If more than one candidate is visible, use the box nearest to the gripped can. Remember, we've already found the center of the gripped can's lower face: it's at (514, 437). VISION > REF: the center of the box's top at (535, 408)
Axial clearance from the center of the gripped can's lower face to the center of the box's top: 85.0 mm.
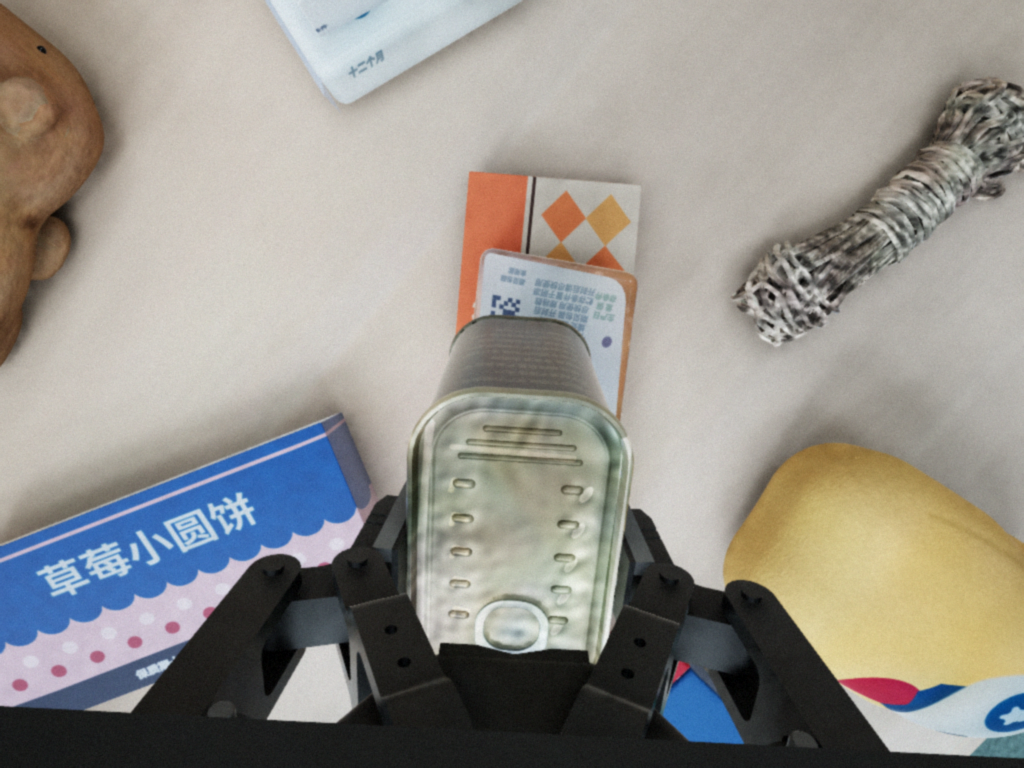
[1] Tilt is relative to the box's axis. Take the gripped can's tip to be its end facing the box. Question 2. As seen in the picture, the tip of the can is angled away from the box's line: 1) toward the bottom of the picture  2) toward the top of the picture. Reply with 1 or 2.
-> 2
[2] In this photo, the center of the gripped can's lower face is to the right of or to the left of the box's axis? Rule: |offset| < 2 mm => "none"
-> left
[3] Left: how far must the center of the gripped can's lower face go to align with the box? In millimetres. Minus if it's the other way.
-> -11.4
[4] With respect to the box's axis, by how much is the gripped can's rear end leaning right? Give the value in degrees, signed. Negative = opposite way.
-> -1
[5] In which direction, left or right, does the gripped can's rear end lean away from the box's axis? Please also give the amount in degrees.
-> 1° left
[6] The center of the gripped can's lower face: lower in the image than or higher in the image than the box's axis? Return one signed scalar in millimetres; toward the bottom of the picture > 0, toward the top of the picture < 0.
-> 0.2
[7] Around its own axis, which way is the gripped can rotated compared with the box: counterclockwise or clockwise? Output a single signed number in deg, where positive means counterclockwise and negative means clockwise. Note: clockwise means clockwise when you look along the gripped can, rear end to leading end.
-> 1
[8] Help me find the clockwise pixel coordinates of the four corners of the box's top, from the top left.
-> (464, 169), (646, 184), (602, 633), (431, 619)
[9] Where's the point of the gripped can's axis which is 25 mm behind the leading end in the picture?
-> (513, 468)
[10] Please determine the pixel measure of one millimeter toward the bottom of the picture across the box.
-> 1.9
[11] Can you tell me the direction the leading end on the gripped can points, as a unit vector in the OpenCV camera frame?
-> [0.01, -0.36, 0.93]
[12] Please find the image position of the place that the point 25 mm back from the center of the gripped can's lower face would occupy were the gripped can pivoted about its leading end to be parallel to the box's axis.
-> (514, 449)
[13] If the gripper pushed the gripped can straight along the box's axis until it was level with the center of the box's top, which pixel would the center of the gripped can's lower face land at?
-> (513, 409)
